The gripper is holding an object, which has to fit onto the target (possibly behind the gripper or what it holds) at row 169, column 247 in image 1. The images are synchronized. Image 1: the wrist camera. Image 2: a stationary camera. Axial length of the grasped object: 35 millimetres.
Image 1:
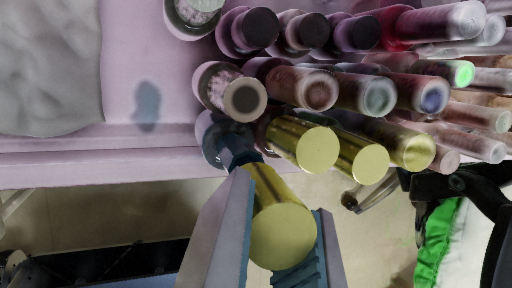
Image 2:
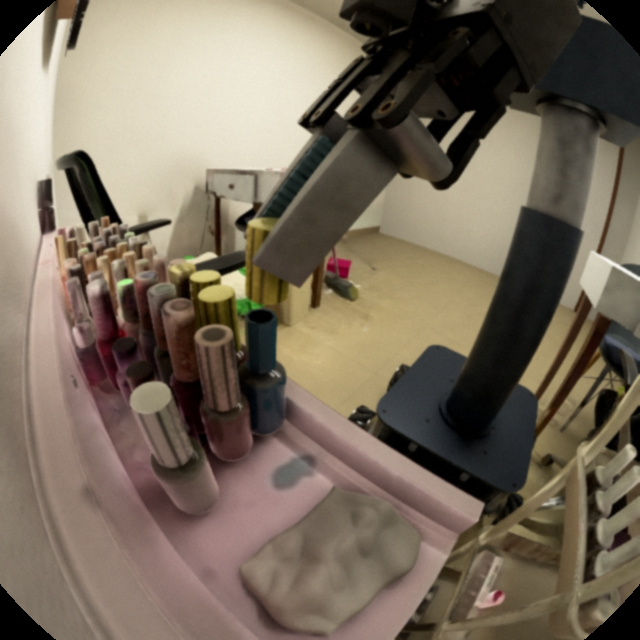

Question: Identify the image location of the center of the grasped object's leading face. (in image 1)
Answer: (253, 188)
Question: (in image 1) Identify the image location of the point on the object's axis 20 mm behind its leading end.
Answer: (267, 212)
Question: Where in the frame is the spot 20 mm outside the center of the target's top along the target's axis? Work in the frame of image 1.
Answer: (262, 188)
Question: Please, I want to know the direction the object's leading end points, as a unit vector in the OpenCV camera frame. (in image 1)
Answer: [-0.22, -0.24, 0.95]
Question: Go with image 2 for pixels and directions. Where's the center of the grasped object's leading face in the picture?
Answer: (266, 293)
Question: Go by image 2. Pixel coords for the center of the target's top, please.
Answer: (260, 316)
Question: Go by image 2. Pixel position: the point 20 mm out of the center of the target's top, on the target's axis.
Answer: (261, 278)
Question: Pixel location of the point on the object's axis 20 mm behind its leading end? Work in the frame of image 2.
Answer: (269, 255)
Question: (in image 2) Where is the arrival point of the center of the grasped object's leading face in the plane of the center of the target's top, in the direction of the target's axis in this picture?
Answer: (266, 314)
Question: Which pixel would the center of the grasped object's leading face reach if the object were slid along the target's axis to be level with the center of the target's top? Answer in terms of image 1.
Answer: (246, 177)
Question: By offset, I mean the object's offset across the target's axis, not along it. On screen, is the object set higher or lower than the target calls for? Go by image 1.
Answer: lower
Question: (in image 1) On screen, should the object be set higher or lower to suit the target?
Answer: higher
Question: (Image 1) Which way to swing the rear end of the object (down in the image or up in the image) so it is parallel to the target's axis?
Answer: down
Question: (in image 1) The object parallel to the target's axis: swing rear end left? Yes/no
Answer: no
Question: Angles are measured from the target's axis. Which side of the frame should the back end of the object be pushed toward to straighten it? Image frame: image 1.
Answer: Right
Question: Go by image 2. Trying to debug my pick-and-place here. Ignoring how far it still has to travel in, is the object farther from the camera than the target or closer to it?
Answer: Farther
